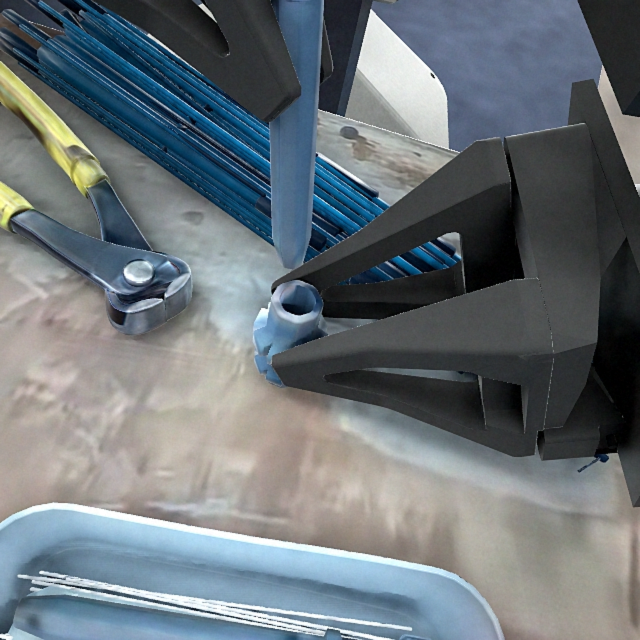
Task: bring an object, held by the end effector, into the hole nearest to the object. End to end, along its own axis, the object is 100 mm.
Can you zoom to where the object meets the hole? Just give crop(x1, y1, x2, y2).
crop(150, 100, 400, 350)
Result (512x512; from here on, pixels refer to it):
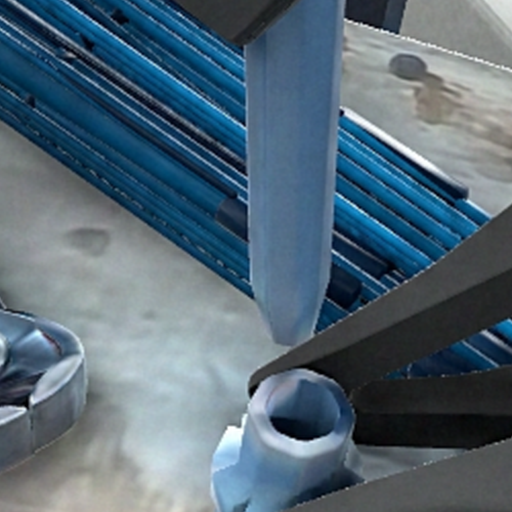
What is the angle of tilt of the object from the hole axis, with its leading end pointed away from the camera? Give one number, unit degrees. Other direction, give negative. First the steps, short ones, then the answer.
Leading end at [289, 328]
30 mm back along its center line: [293, 146]
If it were straight, that would be at [322, 166]
The difference has a component of 15.0 px away from the camera
At about 6.05 px/mm, that's 15.0 / 6.05 = 2.5 mm
Its top leans asin(2.5 / 30) = 5° that way, so its leading end points towards the camera
=> -5
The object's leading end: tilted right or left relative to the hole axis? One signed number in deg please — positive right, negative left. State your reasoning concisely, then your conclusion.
Leading end at [289, 328]
30 mm back along its center line: [293, 146]
If it were straight, that would be at [322, 166]
The difference has a component of 33.1 px left
At about 8.64 px/mm, that's 33.1 / 8.64 = 3.8 mm
Its top leans asin(3.8 / 30) = 7° that way, so its leading end points right
=> +7
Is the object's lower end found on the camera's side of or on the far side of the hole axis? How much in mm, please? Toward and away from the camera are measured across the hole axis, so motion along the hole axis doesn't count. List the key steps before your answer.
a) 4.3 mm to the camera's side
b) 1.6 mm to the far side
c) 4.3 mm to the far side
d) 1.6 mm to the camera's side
Leading end at [289, 328], hole at [302, 409]
Gap along the axis ≈ 11.7 mm
Pushed straight in, it lands at [279, 379]
Its miss has a component of 24.5 px away from the camera
Scale that way ≈ 5.71 px/mm
Offset = 24.5 / 5.71 = 4.3 mm
=> c
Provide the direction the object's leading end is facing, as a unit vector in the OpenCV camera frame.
[-0.05, 0.63, 0.77]
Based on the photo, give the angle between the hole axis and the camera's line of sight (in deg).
36
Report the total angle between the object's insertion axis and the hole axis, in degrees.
9
